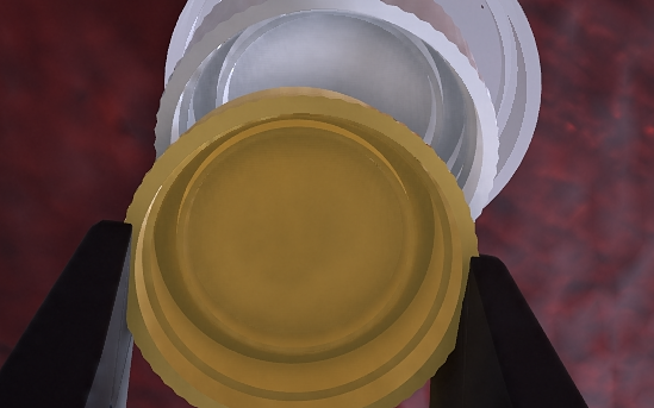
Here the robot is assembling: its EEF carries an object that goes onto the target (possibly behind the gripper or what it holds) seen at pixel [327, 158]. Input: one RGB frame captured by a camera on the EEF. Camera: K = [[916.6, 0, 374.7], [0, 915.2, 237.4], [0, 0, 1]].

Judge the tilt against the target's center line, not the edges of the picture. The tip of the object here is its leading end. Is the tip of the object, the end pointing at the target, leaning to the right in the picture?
No

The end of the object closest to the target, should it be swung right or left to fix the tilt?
It should be swung right.

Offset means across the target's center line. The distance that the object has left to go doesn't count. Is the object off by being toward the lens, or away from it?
Away from the lens, 6.4 mm.

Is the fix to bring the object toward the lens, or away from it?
Toward the lens, 6.4 mm.

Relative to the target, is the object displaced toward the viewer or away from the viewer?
Away from the viewer

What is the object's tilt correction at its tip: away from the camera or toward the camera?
The tip needs 17° toward the camera.

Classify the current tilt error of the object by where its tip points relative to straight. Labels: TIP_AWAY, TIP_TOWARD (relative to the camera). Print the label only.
TIP_AWAY

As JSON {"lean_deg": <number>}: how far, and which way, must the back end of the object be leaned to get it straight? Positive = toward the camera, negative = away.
{"lean_deg": -17}

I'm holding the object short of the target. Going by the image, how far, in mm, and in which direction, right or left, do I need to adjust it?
2.7 mm, right

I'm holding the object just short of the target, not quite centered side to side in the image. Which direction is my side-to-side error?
Leftward.

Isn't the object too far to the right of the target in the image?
No
